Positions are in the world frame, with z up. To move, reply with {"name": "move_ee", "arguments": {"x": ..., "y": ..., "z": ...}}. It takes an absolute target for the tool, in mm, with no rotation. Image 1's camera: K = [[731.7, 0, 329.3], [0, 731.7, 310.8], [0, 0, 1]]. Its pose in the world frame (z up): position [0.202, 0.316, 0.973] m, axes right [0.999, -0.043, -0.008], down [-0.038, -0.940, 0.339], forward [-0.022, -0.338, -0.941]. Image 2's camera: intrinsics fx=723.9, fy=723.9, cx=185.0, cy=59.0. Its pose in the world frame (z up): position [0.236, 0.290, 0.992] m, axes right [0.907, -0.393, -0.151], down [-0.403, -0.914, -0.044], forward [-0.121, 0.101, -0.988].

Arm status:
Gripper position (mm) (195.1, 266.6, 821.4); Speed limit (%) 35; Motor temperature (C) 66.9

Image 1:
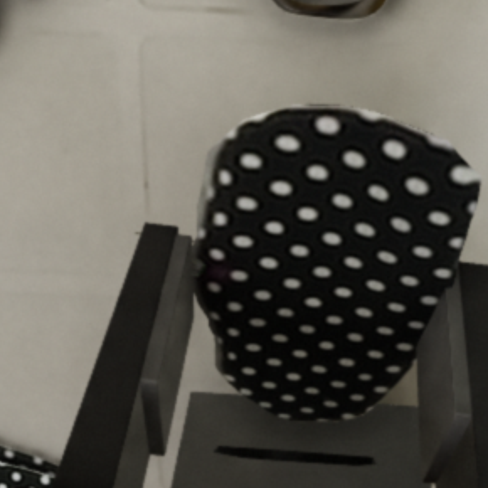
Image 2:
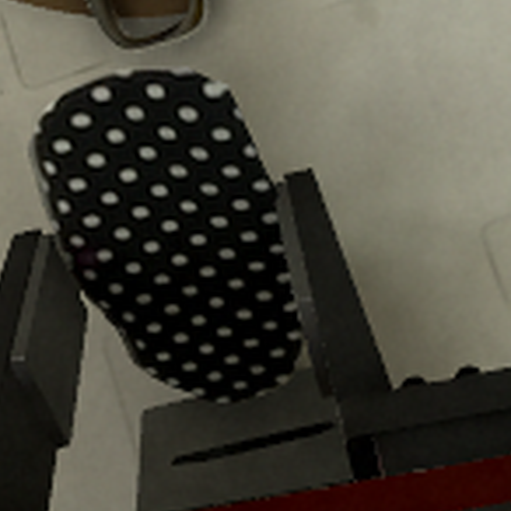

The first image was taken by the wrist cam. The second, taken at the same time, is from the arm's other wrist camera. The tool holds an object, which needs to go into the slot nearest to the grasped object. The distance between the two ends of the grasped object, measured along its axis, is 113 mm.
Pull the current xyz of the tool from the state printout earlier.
(195.1, 266.6, 821.4)
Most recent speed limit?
35%
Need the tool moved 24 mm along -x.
{"name": "move_ee", "arguments": {"x": 171.1, "y": 266.6, "z": 821.4}}
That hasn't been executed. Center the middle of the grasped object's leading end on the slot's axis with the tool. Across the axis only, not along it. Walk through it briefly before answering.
Now at (195.1, 266.6, 821.4)
Move by (-1.3, -3.0, 5.4)
x: 195.1 - 1.3 = 193.8
y: 266.6 - 3.0 = 263.6
z: 821.4 + 5.4 = 826.8
Answer: {"name": "move_ee", "arguments": {"x": 193.8, "y": 263.6, "z": 826.8}}
